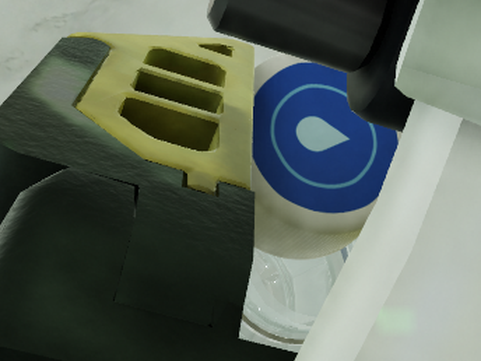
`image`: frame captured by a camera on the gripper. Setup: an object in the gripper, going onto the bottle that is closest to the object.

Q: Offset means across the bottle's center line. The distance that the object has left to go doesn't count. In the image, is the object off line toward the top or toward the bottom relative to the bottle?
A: Toward the top

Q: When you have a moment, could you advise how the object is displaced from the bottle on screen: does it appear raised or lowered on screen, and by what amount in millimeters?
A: Raised, 12 mm

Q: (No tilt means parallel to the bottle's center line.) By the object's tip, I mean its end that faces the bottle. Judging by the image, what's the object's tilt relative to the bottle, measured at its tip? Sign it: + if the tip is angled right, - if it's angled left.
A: -5°

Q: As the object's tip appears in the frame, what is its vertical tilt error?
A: Tip tilted down
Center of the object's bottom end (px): [293, 168]
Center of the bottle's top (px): [320, 246]
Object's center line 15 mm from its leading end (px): [323, 135]
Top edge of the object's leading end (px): [290, 84]
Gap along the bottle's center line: 4 mm
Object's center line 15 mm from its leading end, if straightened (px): [315, 146]
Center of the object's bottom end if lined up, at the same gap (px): [325, 243]
